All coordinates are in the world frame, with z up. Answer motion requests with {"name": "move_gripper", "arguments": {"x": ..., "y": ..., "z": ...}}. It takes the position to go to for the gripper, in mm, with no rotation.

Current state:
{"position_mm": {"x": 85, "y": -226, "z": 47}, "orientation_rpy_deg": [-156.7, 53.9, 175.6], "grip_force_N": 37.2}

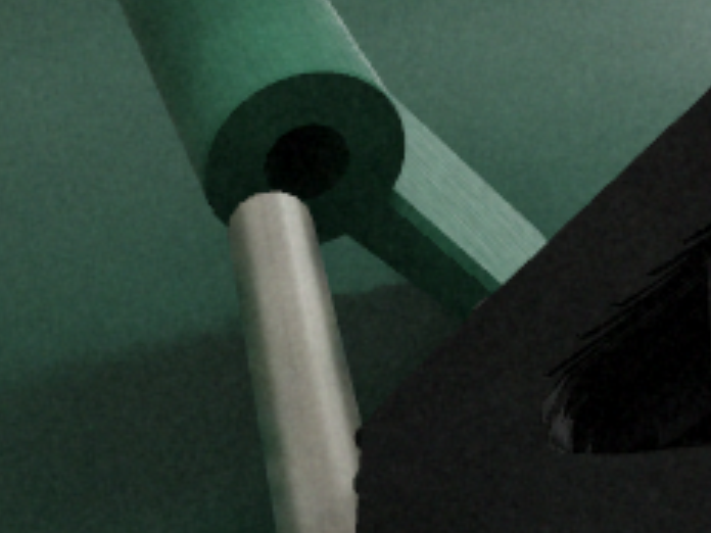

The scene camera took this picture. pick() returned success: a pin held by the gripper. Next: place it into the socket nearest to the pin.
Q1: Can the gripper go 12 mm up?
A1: {"name": "move_gripper", "arguments": {"x": 85, "y": -226, "z": 59}}
